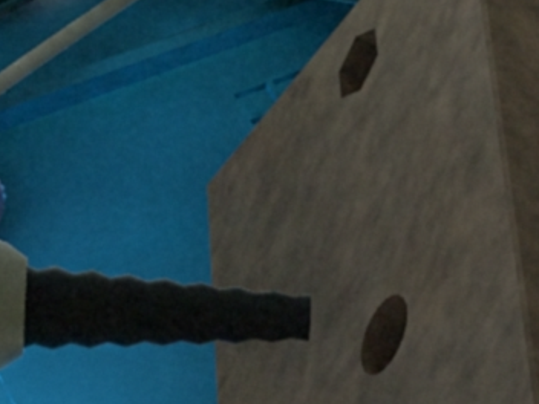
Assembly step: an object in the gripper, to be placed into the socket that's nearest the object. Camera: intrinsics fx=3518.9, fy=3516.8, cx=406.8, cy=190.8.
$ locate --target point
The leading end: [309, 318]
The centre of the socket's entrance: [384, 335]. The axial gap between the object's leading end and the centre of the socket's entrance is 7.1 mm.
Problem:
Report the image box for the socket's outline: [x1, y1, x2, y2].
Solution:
[360, 294, 407, 375]
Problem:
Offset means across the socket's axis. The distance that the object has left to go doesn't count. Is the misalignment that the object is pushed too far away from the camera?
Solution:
Yes
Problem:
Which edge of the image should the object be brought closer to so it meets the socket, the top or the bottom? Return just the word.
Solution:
top
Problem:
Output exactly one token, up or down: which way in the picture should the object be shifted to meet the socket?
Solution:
up
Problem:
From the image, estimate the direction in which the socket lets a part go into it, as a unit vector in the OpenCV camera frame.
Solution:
[0.83, 0.34, 0.43]
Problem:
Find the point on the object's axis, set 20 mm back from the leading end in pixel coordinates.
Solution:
[160, 312]
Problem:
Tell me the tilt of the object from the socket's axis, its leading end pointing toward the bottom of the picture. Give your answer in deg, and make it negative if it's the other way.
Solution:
-18.8
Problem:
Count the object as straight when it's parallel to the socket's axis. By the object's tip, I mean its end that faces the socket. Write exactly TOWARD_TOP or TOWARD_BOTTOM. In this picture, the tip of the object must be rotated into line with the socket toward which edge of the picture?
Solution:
TOWARD_BOTTOM
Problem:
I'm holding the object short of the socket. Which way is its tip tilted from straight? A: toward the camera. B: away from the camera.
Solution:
A
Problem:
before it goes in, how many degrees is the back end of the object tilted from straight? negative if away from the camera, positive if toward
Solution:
-21.1°
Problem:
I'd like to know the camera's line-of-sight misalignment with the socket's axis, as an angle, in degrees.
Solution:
63.9
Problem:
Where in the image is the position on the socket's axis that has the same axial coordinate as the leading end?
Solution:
[338, 317]
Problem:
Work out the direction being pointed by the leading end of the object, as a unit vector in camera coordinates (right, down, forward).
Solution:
[1.00, 0.04, 0.09]
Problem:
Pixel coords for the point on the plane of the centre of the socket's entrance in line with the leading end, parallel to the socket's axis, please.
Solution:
[354, 335]
